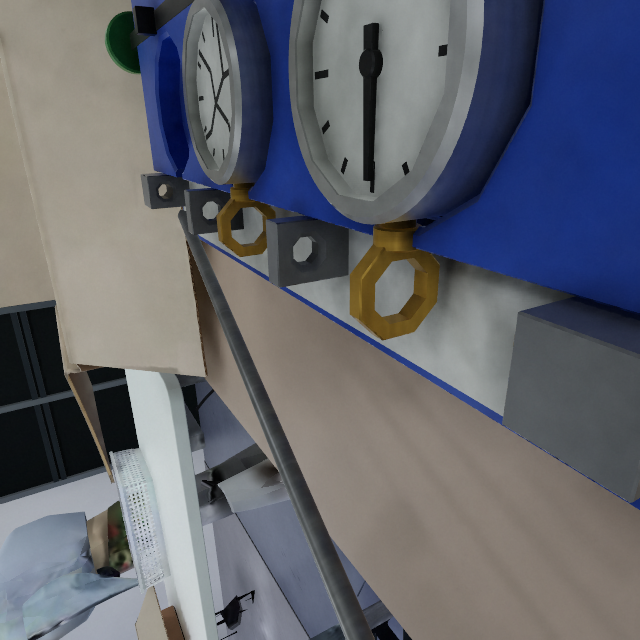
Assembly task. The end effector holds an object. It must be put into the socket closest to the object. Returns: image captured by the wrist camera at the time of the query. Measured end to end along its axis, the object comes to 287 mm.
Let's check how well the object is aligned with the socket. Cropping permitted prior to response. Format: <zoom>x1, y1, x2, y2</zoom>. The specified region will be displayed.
<zoom>130, 150, 230, 250</zoom>
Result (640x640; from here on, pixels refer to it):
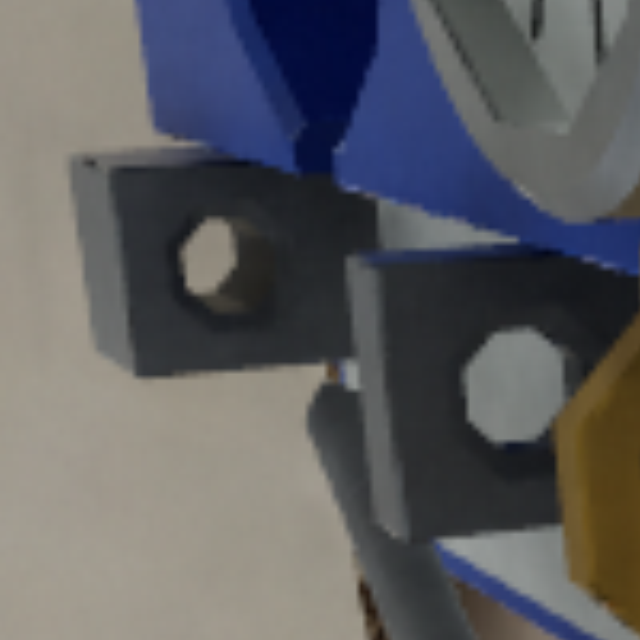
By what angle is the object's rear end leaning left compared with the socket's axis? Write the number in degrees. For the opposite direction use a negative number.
+5.4
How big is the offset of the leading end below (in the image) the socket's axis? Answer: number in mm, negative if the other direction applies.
+7.6
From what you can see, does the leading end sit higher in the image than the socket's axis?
no
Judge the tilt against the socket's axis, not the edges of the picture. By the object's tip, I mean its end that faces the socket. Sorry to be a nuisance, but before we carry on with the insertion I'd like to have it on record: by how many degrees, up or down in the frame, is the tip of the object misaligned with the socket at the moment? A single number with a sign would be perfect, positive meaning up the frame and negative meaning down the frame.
+17.1°
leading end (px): (329, 391)
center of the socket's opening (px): (233, 267)
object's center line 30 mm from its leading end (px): (412, 589)
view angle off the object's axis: 26.4 degrees
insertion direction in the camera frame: [-0.49, -0.31, 0.82]
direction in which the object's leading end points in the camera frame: [-0.38, -0.59, 0.71]
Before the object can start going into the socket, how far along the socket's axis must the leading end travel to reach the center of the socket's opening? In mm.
Can't tell exactly from nearly end-on: roughly 6 to 31 mm. A look from the side would help.
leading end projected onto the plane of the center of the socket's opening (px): (287, 369)
